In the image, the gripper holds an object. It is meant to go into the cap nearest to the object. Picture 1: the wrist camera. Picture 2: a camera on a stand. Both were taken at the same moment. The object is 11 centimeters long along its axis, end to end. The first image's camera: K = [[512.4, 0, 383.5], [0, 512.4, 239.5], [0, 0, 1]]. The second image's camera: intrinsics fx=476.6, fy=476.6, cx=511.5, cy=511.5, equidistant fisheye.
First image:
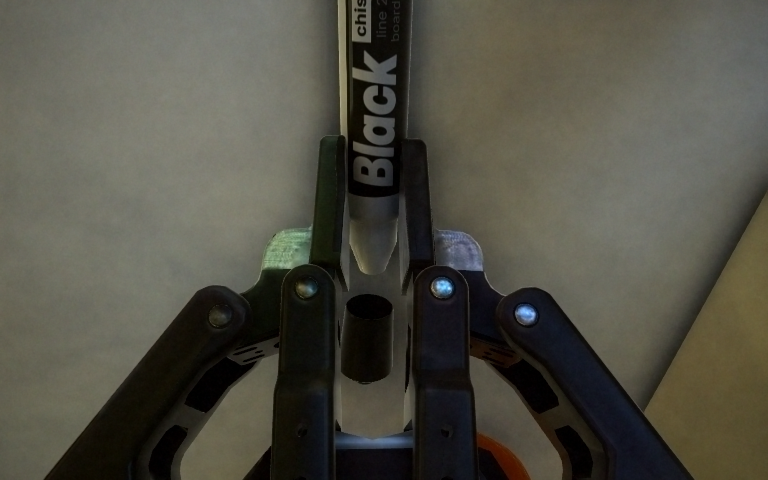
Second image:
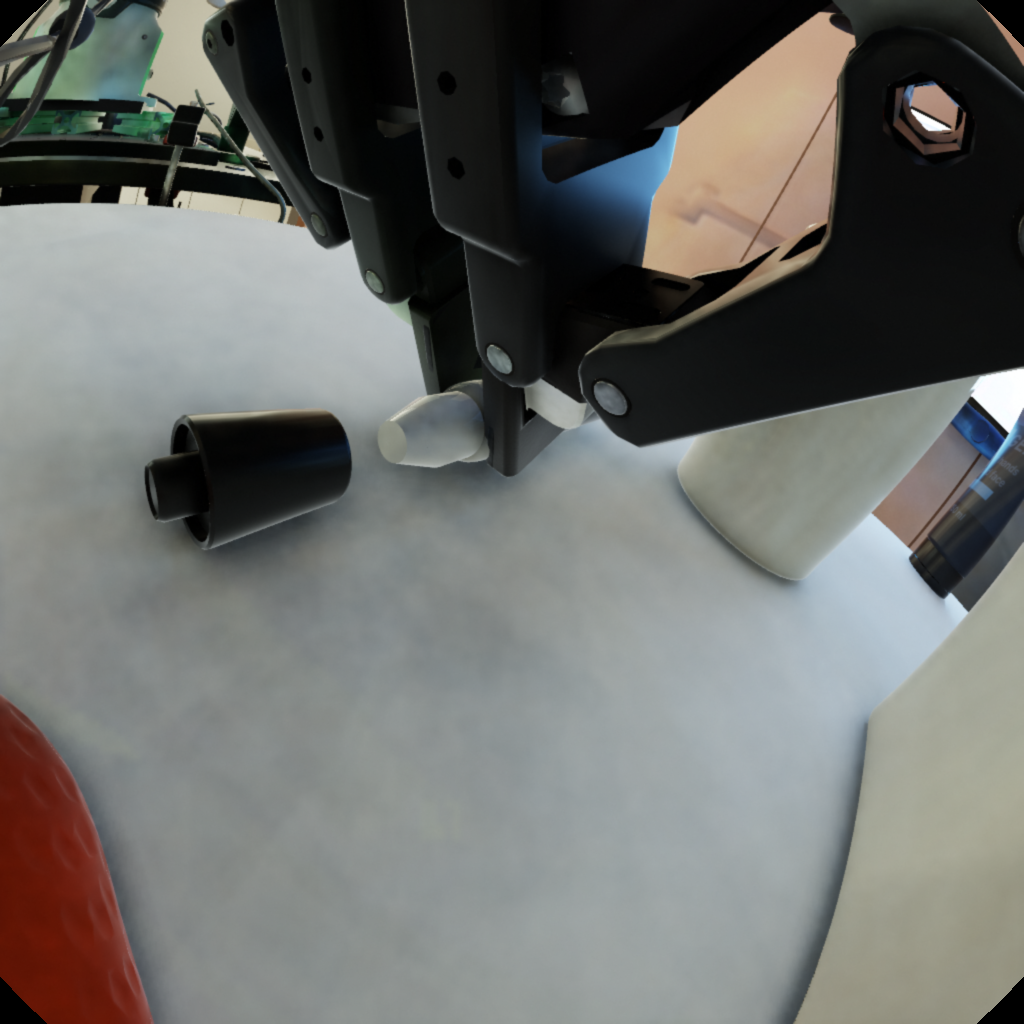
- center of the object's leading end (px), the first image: (372, 267)
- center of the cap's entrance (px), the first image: (369, 306)
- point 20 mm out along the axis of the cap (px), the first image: (373, 251)
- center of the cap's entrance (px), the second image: (324, 455)
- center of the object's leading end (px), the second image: (391, 442)
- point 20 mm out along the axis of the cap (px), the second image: (412, 440)
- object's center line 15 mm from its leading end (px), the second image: (445, 427)
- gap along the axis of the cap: 15 mm
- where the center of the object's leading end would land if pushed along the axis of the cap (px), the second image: (325, 453)
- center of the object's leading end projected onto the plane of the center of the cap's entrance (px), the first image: (369, 307)
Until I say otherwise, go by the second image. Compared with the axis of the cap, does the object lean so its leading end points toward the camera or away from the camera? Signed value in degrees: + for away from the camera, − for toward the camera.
-0.4
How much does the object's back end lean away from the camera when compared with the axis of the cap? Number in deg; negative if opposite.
0.4
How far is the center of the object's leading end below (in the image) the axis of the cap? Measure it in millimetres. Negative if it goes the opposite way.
0
